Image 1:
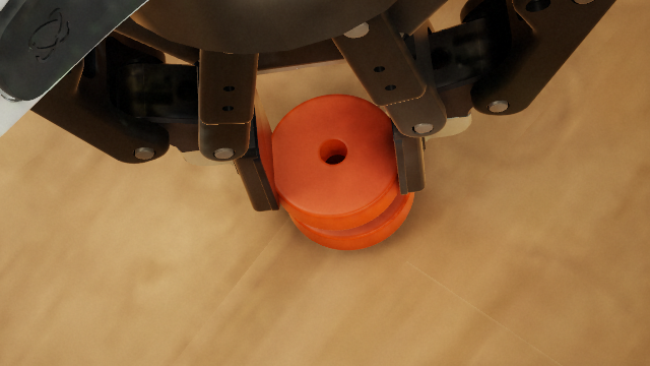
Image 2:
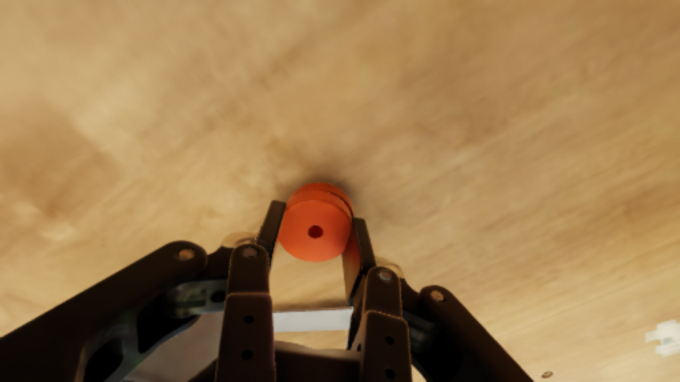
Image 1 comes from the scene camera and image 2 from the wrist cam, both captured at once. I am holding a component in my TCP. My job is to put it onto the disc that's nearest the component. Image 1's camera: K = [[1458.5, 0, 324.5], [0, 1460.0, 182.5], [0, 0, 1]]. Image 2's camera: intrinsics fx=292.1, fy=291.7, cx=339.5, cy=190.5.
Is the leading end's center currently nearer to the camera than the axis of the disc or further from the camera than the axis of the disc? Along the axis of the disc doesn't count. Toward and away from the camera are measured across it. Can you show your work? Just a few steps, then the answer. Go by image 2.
Image 2: leading end at x=315, y=221, disc at x=319, y=221
Image 1: leading end at x=337, y=169, disc at x=346, y=176
Let g be the gap along the axis, d the offset away from image 2's camera, and s the offset to the right in image 2
s ≈ -1.7 mm
In image 2 it looks 0.1 mm out along the axis: 0.56 g + 0.83 d + 0.01 s = 0.1
In image 1 it looks 2.4 mm out along the axis: 0.39 g - 0.92 d = 2.4
Solving: g = 2.5 mm, d = -1.5 mm
Answer: Nearer
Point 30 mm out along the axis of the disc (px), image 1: x=333, y=131
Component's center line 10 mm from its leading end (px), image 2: x=315, y=233
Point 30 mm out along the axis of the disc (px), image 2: x=316, y=261
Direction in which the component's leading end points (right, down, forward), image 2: [-0.04, -0.45, 0.89]
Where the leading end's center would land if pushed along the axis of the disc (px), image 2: x=316, y=218
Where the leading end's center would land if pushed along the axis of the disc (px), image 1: x=338, y=173
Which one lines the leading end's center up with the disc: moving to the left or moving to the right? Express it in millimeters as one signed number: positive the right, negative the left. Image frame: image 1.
1.7
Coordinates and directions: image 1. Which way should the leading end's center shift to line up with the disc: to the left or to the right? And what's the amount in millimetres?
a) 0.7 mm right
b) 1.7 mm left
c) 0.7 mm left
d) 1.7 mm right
d
